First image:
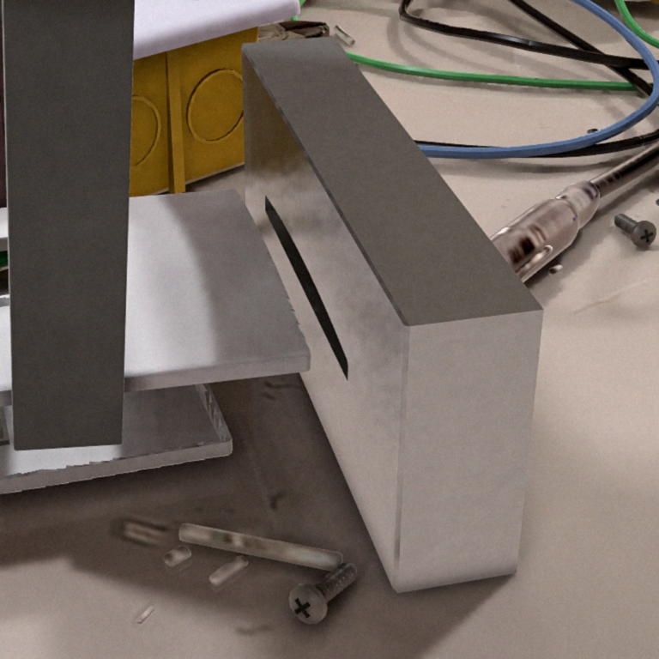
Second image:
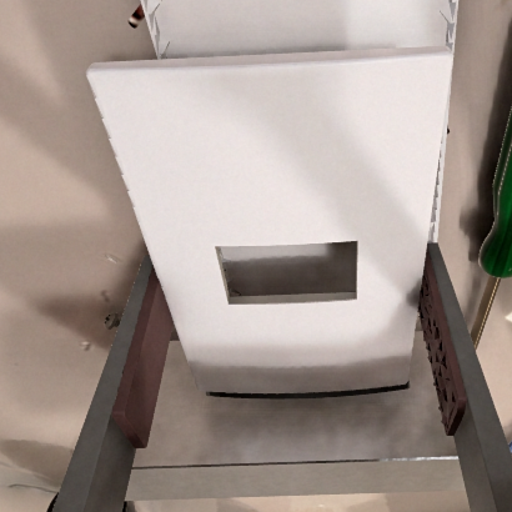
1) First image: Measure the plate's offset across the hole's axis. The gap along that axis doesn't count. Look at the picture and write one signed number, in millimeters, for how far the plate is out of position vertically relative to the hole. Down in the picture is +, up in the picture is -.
-2.6 mm
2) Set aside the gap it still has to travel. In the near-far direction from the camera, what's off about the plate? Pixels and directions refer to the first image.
It's too near the camera.
